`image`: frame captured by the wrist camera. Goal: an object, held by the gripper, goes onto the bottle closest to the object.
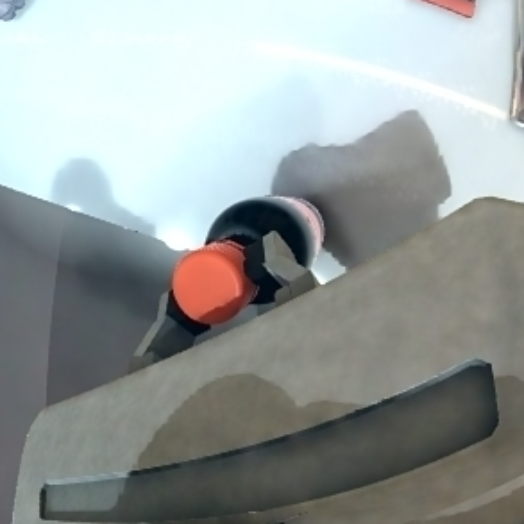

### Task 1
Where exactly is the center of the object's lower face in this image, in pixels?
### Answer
(225, 276)
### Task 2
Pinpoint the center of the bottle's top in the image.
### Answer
(229, 268)
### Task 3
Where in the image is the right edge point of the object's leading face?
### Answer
(260, 279)
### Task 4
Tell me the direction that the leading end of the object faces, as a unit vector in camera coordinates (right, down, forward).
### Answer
[0.37, -0.14, 0.92]
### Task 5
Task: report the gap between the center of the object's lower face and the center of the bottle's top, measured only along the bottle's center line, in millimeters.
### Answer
2
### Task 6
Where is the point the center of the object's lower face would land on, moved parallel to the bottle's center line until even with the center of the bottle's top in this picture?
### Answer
(227, 275)
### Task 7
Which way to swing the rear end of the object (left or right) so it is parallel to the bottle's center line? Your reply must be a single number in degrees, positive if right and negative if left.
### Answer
3
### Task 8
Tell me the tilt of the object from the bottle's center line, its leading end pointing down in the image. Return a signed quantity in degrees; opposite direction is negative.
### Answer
-1
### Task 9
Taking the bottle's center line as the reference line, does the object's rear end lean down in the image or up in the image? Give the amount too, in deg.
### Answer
1° down
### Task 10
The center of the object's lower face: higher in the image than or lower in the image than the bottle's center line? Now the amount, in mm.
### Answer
3 mm lower
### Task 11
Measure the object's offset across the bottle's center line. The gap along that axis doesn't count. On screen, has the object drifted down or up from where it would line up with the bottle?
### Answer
Down
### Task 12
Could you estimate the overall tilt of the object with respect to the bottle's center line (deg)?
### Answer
3
